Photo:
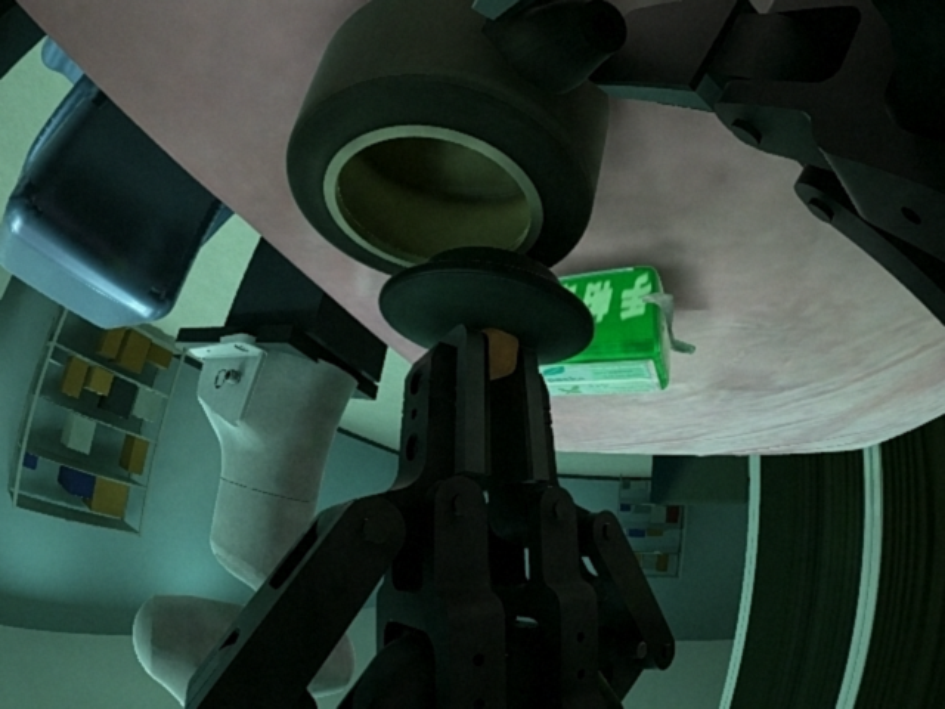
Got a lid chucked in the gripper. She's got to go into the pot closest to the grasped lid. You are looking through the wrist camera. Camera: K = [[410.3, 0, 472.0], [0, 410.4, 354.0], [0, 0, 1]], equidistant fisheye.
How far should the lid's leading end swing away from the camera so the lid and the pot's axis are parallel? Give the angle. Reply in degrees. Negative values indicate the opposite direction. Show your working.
Leading end at (491, 288)
10 mm back along its center line: (486, 318)
If it were straight, that would be at (486, 318)
The difference has a component of 0.5 px away from the camera
At about 1.63 px/mm, that's 0.5 / 1.63 = 0.3 mm
Its tail end leans asin(0.3 / 10) = 2° that way, so its leading end points towards the camera
So: 2

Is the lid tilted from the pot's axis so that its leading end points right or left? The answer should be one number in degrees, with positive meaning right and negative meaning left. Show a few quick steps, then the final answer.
Leading end at (491, 288)
10 mm back along its center line: (486, 318)
If it were straight, that would be at (486, 318)
The difference has a component of 0.5 px left
At about 3.55 px/mm, that's 0.5 / 3.55 = 0.1 mm
Its tail end leans asin(0.1 / 10) = 1° that way, so its leading end points right
So: 1

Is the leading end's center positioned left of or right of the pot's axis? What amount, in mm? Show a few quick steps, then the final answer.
Leading end at (491, 288), pot at (430, 213)
Gap along the axis ≈ 10.1 mm
Pushed straight in, it lands at (495, 260)
Its miss has a component of 72.5 px right
Scale that way ≈ 3.5 px/mm
Offset = 72.5 / 3.5 = 20.7 mm
So: 20.7 mm right

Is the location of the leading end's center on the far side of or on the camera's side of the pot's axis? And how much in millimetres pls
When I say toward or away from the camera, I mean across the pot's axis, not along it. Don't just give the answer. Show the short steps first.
Leading end at (491, 288), pot at (430, 213)
Gap along the axis ≈ 10.1 mm
Pushed straight in, it lands at (495, 260)
Its miss has a component of 33.4 px away from the camera
Scale that way ≈ 2.09 px/mm
Offset = 33.4 / 2.09 = 16.0 mm
So: 16.0 mm to the far side
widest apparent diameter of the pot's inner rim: 199 px
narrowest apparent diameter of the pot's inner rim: 128 px
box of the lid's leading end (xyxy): [420, 245, 563, 319]
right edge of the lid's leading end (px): (559, 303)
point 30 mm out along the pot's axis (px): (405, 310)
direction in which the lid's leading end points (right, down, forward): [0.16, -0.93, 0.34]
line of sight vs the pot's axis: 51°
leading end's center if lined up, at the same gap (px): (422, 243)
